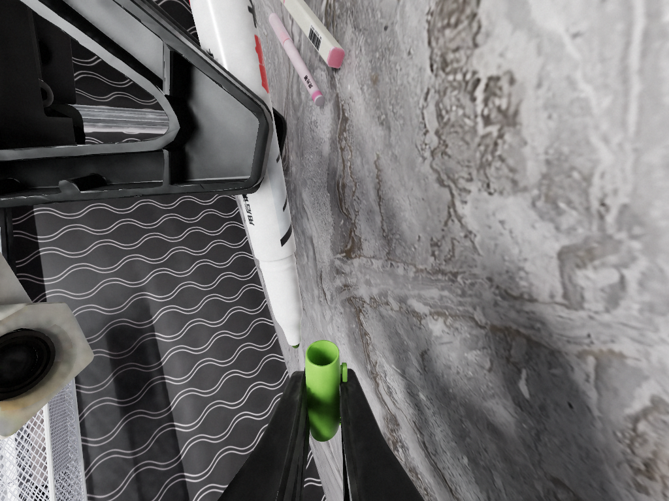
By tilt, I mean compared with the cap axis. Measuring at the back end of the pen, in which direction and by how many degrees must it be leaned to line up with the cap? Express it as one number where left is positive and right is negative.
-5°

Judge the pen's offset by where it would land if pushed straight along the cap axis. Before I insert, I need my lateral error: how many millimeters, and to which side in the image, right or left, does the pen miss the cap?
8.0 mm, left

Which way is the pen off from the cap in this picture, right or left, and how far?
Left, 8.0 mm

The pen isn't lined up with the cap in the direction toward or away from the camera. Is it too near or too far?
Too near

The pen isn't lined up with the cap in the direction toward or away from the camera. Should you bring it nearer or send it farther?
Farther

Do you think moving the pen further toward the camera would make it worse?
Yes
